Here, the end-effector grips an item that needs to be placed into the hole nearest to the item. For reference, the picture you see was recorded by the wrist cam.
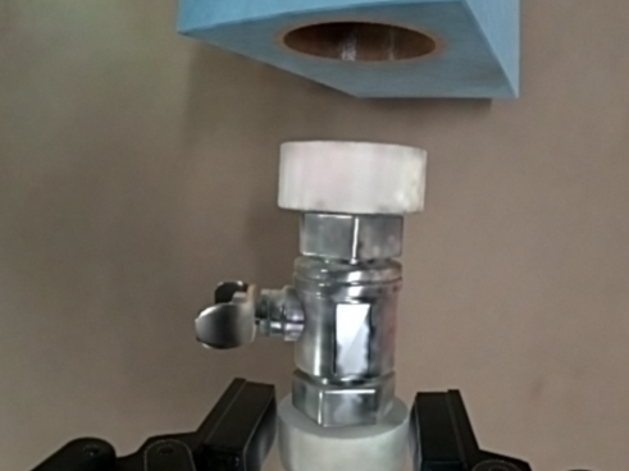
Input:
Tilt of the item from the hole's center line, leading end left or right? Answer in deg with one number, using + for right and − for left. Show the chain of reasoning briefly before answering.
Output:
Leading end at (353, 147)
50 mm back along its center line: (346, 310)
If it were straight, that would be at (348, 309)
The difference has a component of 1.6 px left
At about 3.21 px/mm, that's 1.6 / 3.21 = 0.5 mm
Its back end leans asin(0.5 / 50) = 1° that way, so its leading end points right
Answer: 1
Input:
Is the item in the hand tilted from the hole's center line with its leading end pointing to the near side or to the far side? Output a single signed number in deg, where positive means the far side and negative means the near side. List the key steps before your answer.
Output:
If it were straight, the item would be seen about 87° from end-on
It's seen about 86° from end-on
Its back end leans 87 - 86 = 1° to the near side, so its leading end points to the far side
Answer: 1
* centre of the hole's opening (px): (359, 43)
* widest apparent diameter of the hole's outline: 154 px
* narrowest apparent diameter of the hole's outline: 39 px
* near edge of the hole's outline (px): (360, 21)
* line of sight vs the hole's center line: 75 degrees
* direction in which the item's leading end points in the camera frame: [0.05, -0.99, -0.14]
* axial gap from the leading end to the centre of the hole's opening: 31.0 mm
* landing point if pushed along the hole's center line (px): (358, 47)
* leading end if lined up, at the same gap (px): (354, 146)
